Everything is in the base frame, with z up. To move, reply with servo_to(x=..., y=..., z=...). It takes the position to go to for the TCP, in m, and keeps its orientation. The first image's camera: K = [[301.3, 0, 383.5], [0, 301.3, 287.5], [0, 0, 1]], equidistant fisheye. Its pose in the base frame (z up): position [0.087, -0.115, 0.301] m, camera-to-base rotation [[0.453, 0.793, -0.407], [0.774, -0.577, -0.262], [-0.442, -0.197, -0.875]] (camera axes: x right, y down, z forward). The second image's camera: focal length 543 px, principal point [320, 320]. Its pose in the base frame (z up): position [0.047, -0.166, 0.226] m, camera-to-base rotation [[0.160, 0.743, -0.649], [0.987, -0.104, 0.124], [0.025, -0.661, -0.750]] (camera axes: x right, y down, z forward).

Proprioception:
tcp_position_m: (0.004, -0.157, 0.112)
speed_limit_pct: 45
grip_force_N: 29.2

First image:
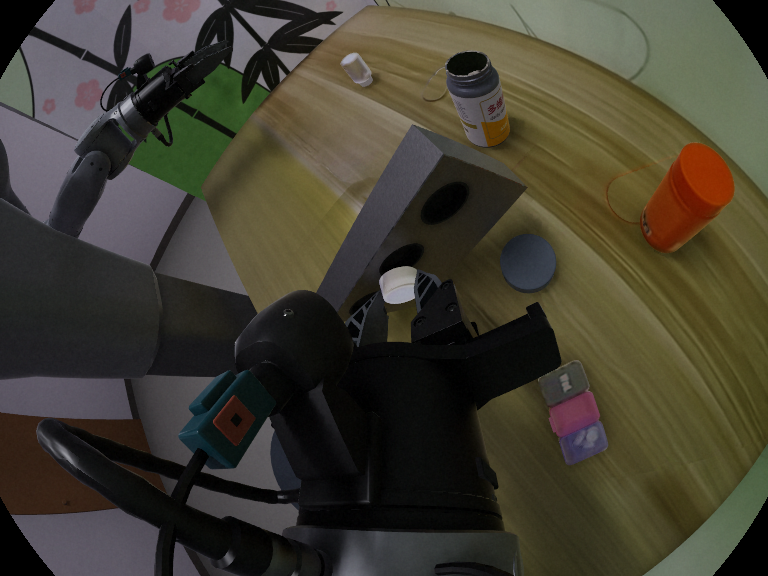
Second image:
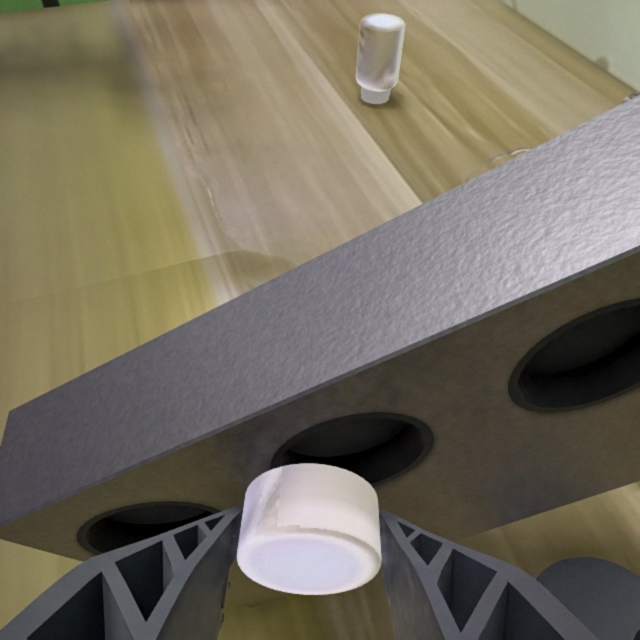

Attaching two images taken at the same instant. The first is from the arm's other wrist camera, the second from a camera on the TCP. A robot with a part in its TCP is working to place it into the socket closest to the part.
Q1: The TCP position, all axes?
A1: (0.004, -0.157, 0.112)

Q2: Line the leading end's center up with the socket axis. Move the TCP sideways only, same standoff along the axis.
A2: servo_to(x=0.004, y=-0.148, z=0.118)

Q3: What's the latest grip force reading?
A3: 29.2 N
